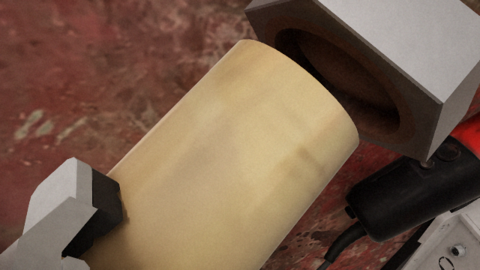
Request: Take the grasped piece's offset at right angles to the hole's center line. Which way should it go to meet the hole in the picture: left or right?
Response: Right
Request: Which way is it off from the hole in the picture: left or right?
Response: Left
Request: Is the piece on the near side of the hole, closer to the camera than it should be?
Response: Yes
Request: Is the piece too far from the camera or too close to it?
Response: Too close to the camera, by 8.3 mm.
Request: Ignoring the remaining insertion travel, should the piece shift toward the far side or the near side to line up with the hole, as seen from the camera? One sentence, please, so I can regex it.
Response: It should shift toward the far side.
